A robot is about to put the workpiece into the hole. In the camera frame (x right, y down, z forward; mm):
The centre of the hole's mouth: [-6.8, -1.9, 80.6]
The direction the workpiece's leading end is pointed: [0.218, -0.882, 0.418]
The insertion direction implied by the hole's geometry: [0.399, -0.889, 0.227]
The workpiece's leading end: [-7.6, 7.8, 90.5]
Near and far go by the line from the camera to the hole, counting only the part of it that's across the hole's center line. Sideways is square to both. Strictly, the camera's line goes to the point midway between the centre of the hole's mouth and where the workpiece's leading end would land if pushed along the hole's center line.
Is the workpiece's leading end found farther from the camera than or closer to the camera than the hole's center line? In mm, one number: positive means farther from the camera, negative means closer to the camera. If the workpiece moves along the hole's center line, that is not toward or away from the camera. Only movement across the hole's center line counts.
+11.5
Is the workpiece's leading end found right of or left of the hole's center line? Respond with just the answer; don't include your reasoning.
right
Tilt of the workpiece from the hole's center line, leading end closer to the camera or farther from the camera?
farther
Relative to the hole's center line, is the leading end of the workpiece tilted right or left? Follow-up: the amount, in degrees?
left, 9 degrees
